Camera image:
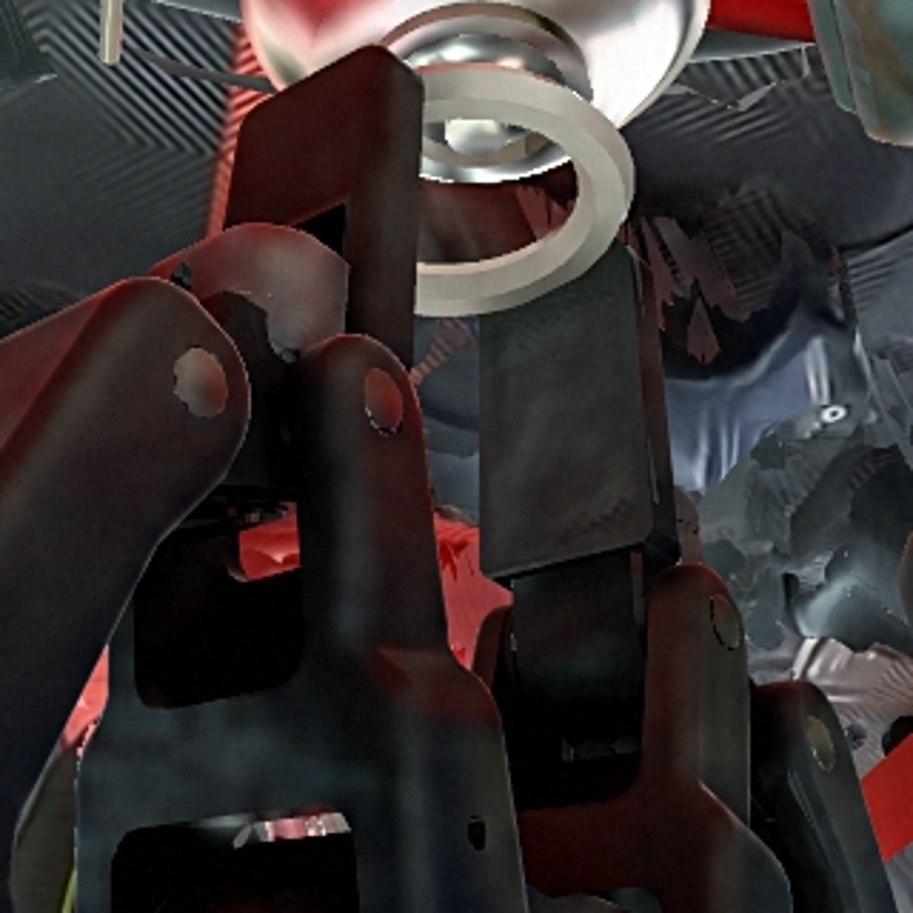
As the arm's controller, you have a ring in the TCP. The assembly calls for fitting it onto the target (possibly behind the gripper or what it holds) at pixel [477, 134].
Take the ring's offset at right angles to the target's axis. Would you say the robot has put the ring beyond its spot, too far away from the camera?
No

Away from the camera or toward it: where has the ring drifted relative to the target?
Toward it

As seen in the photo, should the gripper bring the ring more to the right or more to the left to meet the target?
It should bring it more to the right.

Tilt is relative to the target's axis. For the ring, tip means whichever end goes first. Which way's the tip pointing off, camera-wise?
Toward the camera.

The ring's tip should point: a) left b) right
b
